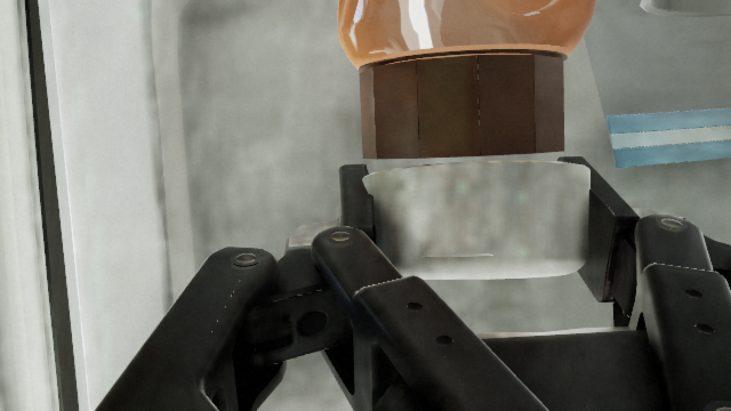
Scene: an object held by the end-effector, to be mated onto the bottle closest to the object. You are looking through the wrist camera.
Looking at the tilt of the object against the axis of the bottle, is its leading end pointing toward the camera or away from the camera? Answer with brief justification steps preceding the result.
Leading end at (472, 175)
20 mm back along its center line: (475, 257)
If it were straight, that would be at (474, 255)
The difference has a component of 2.6 px toward the camera
At about 0.78 px/mm, that's 2.6 / 0.78 = 3.3 mm
Its tail end leans asin(3.3 / 20) = 9° that way, so its leading end points away from the camera
So: Away
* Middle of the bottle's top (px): (461, 155)
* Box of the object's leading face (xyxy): [362, 160, 589, 185]
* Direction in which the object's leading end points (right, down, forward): [-0.02, -1.00, 0.06]
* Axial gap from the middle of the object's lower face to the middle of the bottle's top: 5.1 mm
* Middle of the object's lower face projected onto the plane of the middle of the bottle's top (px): (472, 154)
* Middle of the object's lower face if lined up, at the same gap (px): (462, 176)
